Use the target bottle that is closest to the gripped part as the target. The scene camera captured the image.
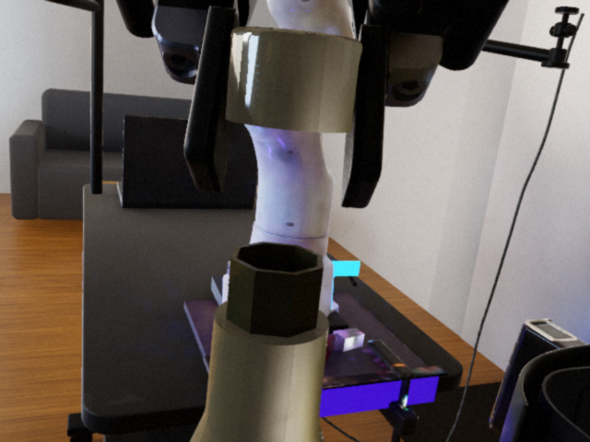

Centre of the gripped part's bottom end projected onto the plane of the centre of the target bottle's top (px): (275, 263)
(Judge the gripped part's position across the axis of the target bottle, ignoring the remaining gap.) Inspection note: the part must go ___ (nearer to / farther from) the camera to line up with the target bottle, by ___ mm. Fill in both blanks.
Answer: Farther from, 5.0 mm
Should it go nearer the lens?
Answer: No
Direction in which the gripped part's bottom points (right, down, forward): [-0.10, 0.96, 0.26]
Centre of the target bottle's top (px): (278, 256)
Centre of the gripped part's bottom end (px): (289, 123)
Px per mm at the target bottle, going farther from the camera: 1.3
